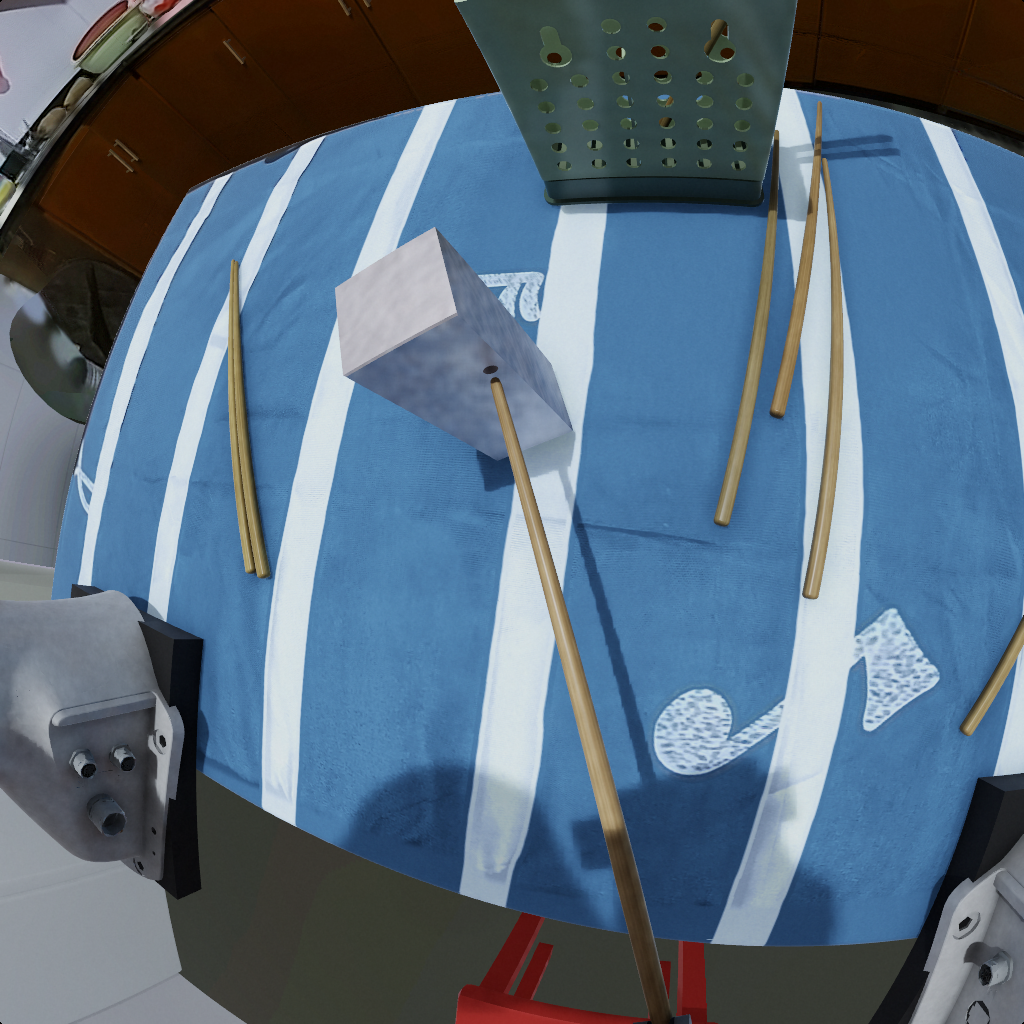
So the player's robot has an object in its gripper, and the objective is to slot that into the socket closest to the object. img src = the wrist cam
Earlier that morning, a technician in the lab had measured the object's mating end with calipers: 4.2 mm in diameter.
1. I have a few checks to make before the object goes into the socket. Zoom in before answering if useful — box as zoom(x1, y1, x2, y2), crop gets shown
zoom(430, 330, 550, 450)
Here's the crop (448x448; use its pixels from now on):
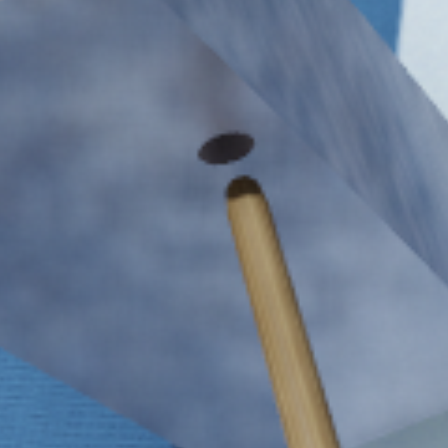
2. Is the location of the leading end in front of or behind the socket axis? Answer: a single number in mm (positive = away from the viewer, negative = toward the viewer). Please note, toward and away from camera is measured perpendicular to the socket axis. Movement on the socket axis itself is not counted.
3.3
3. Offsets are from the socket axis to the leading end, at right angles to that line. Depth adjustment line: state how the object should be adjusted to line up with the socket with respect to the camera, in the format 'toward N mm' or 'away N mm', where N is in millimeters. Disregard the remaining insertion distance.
toward 3.3 mm
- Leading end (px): [240, 181]
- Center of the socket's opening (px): [226, 148]
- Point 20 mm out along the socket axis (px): [280, 346]
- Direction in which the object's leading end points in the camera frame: [-0.24, -0.93, 0.27]
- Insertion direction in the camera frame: [-0.24, -0.94, 0.25]
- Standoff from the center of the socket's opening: 1.8 mm
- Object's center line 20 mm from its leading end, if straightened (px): [294, 378]
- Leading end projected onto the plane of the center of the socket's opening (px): [236, 165]
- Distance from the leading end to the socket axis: 3.3 mm
